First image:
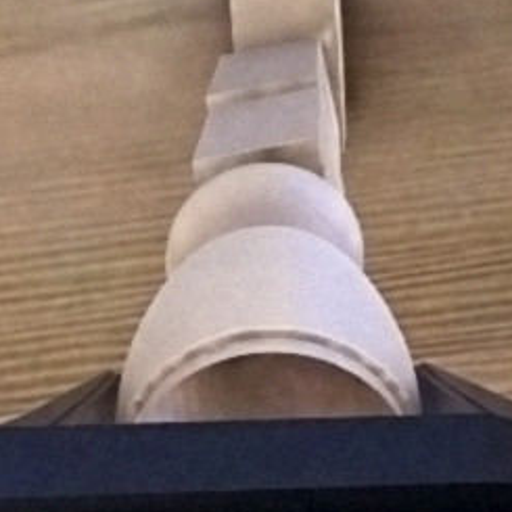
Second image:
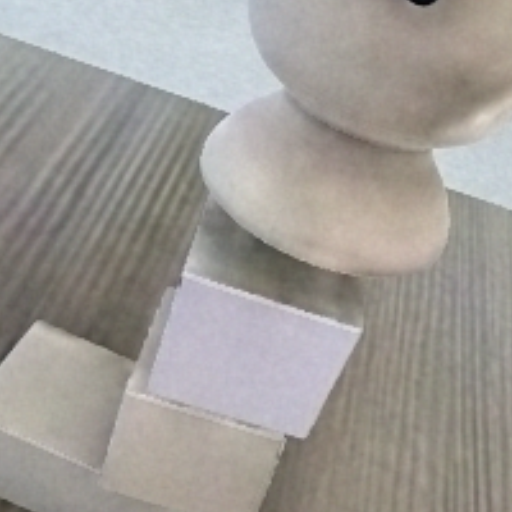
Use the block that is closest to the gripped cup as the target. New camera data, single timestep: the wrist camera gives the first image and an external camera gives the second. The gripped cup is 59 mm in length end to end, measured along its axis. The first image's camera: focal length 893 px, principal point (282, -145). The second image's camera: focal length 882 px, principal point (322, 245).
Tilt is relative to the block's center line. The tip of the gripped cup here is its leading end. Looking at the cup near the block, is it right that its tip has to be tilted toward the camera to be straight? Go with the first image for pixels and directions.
Yes
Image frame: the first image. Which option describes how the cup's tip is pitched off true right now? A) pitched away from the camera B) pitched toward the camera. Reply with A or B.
A
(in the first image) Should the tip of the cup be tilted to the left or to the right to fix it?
The tip should be tilted to the right.
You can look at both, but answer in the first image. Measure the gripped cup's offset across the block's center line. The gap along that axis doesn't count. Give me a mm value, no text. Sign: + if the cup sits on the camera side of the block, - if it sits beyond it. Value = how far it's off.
-2.6
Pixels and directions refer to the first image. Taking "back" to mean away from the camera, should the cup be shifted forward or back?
forward
